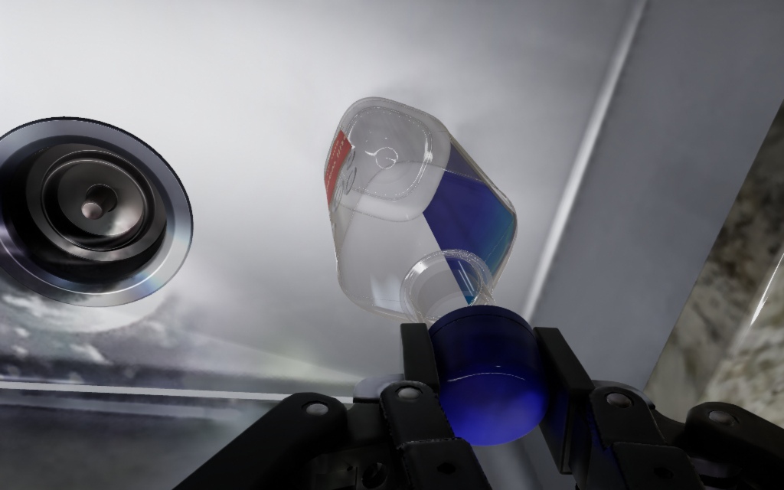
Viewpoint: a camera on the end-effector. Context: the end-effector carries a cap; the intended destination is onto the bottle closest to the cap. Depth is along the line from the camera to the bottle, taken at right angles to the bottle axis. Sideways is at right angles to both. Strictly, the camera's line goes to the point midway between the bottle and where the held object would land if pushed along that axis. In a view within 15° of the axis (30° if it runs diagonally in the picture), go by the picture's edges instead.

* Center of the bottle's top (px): [462, 326]
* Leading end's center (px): [478, 348]
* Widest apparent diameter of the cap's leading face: 115 px
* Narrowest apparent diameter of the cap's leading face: 83 px
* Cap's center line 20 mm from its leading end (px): [487, 404]
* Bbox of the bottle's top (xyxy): [421, 290, 501, 359]
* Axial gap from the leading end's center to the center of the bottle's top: 20.5 mm
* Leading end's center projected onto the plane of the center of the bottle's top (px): [459, 308]
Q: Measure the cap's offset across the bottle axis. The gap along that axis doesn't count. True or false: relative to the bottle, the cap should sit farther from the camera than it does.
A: True
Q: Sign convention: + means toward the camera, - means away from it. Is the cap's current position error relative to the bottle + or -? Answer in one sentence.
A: The error is +.
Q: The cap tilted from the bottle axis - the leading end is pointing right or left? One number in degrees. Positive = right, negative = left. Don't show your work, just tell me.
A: +11
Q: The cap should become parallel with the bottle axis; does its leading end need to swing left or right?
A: Left
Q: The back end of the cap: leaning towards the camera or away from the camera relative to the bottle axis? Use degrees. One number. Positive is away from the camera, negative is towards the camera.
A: +4
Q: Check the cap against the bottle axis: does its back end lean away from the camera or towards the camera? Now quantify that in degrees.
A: Away, 4°
